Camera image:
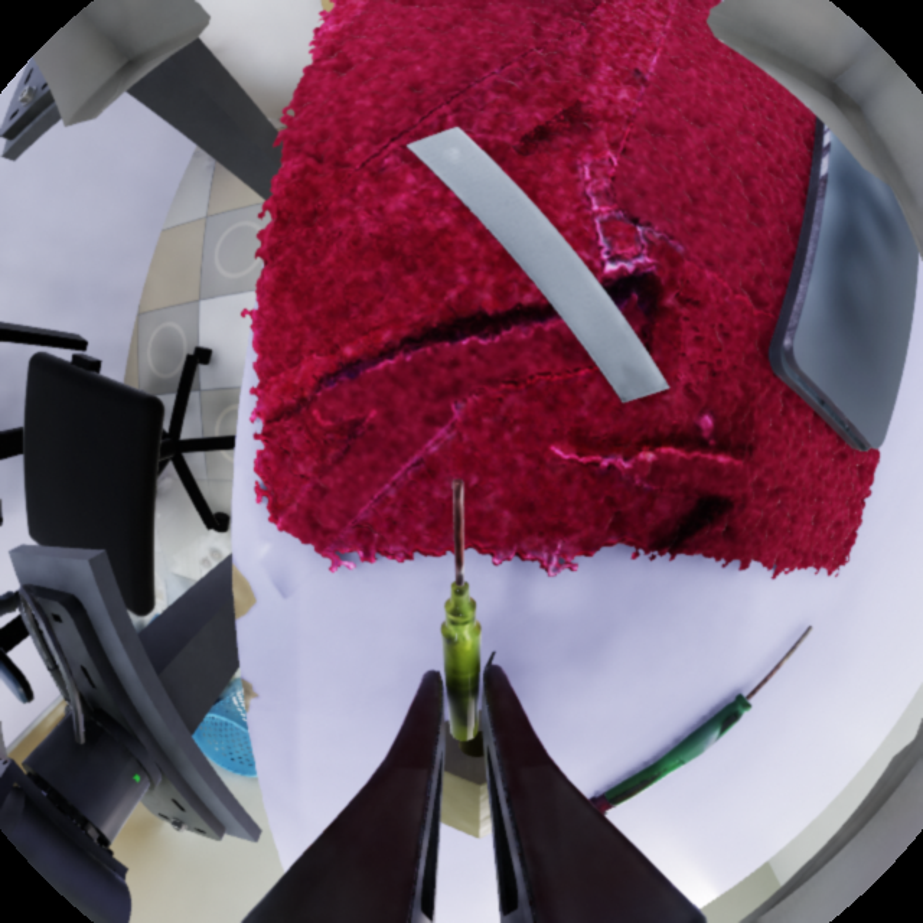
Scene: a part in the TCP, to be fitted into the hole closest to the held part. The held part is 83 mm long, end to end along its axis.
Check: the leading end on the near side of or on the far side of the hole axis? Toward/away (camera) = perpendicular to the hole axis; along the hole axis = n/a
Near side
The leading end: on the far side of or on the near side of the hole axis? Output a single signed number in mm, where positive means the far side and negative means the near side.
-5
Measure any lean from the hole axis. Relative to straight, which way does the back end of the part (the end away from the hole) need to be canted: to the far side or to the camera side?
Far side
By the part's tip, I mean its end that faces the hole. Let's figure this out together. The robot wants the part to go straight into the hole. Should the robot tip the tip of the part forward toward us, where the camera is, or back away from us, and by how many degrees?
Forward toward us, 11.9 degrees.
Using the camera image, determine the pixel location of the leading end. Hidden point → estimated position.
[464, 730]
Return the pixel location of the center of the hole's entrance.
[477, 743]
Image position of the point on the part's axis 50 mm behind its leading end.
[460, 618]
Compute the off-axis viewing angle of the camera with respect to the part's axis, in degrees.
28.4 deg
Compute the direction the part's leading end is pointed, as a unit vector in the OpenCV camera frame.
[0.02, 0.92, 0.40]
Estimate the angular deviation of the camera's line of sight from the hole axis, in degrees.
38.3 deg
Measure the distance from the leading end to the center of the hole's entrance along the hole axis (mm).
13 mm
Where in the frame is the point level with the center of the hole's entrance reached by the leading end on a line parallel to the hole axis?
[465, 754]
